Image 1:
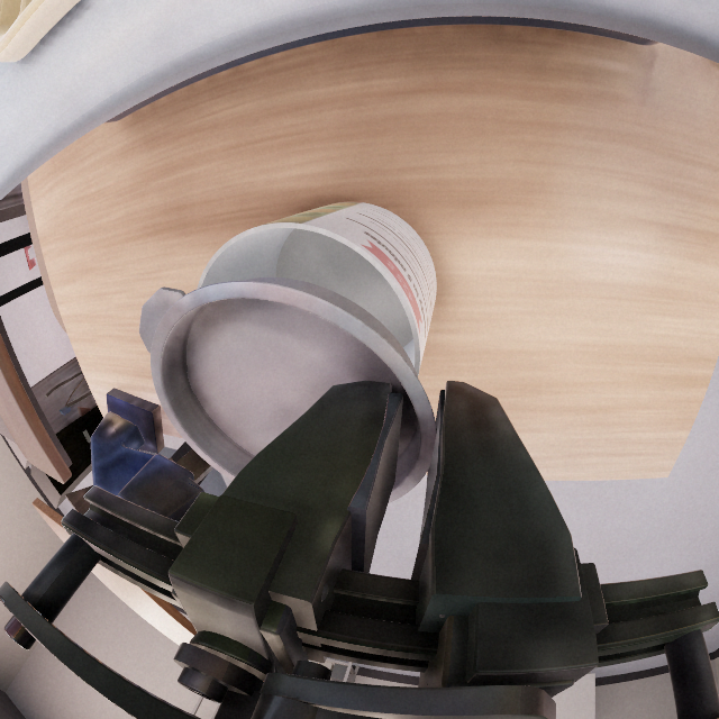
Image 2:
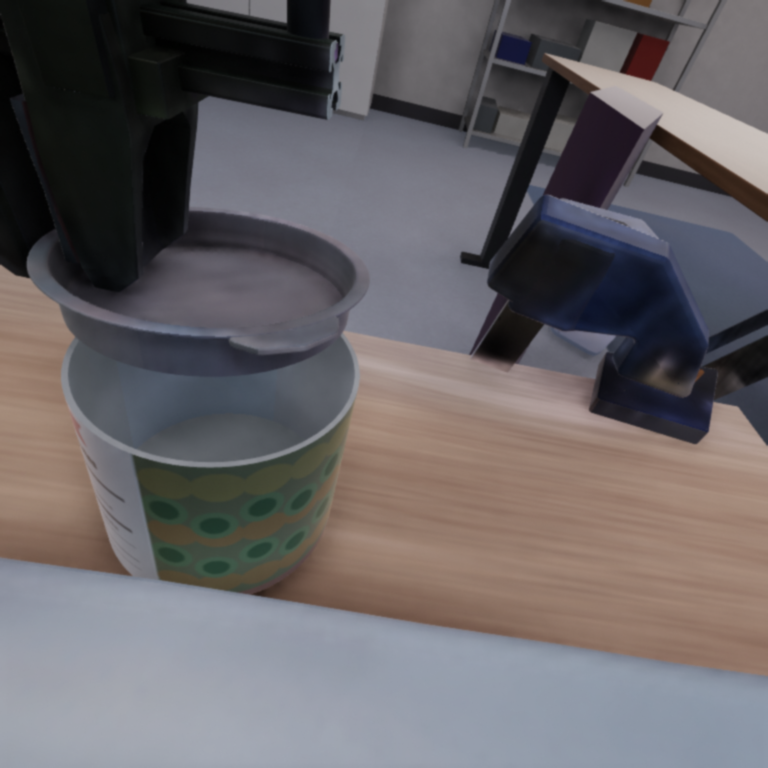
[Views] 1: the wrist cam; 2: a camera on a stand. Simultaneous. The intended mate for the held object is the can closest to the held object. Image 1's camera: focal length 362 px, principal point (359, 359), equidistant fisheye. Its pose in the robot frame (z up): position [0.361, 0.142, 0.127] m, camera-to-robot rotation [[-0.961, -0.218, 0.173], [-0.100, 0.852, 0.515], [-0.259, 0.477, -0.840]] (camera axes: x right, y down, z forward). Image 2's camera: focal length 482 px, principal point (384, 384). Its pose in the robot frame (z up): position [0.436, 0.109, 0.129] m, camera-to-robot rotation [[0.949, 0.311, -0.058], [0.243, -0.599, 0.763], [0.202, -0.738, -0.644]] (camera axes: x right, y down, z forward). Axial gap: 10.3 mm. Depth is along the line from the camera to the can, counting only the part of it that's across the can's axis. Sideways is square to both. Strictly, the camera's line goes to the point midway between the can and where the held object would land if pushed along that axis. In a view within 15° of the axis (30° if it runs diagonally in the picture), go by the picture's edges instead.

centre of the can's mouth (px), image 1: (293, 349)
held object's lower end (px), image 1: (294, 395)
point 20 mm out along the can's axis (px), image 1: (255, 392)
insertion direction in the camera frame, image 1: [0.26, -0.48, 0.84]
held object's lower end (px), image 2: (216, 300)
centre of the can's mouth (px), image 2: (223, 357)
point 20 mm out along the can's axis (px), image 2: (222, 280)
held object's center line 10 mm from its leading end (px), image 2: (215, 258)
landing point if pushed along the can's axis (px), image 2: (217, 337)
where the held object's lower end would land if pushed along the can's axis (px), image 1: (310, 373)
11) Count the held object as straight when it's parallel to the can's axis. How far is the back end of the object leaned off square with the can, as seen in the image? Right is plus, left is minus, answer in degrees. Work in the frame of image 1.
5.8°
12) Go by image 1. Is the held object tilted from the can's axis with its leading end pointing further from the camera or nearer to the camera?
nearer
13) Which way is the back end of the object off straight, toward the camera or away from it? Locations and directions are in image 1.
Away from the camera, by 2.8°.
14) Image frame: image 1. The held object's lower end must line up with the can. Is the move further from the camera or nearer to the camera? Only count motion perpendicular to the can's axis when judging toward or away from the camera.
nearer
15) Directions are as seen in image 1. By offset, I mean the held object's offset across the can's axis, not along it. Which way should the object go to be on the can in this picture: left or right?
left
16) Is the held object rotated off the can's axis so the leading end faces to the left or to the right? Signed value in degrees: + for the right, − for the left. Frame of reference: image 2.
0.5
